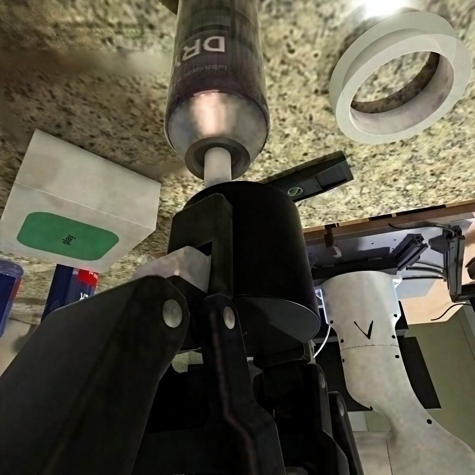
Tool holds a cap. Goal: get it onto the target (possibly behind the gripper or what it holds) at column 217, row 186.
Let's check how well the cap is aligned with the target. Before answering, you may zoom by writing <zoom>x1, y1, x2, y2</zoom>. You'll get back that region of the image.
<zoom>110, 120, 310, 320</zoom>
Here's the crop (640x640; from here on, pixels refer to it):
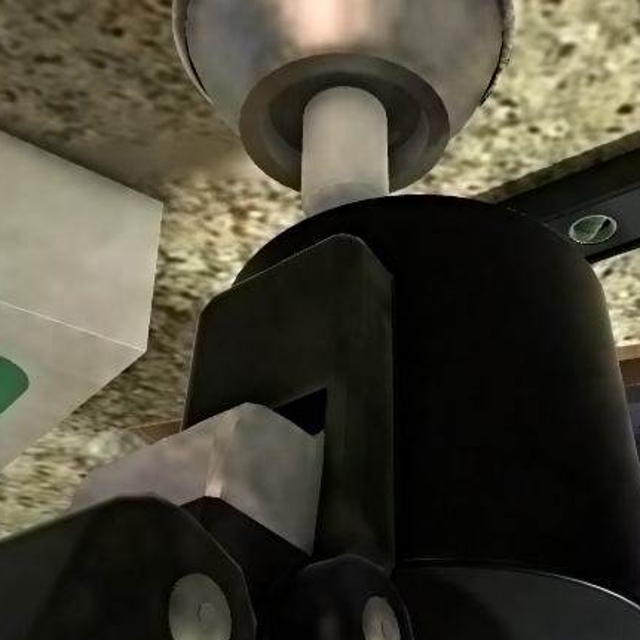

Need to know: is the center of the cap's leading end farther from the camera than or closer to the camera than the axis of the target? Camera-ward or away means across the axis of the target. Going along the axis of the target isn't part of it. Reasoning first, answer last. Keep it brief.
Leading end at (415, 340), target at (344, 211)
Gap along the axis ≈ 16.6 mm
Pushed straight on, it lands at (411, 240)
Its miss has a component of 29.7 px farther from the camera
Scale that way ≈ 4.41 px/mm
Offset = 29.7 / 4.41 = 6.7 mm
Answer: Farther

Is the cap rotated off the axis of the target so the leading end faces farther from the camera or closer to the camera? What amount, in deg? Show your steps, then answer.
If it were straight, the cap would be seen about 59° from end-on
It's seen about 49° from end-on
Its rear end leans 59 - 49 = 10° closer to the camera, so its leading end points farther from the camera
Answer: Farther, 10 deg
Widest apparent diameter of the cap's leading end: 386 px
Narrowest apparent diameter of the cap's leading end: 256 px
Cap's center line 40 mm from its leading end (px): (426, 618)
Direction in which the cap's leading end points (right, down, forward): [-0.03, -0.78, 0.63]
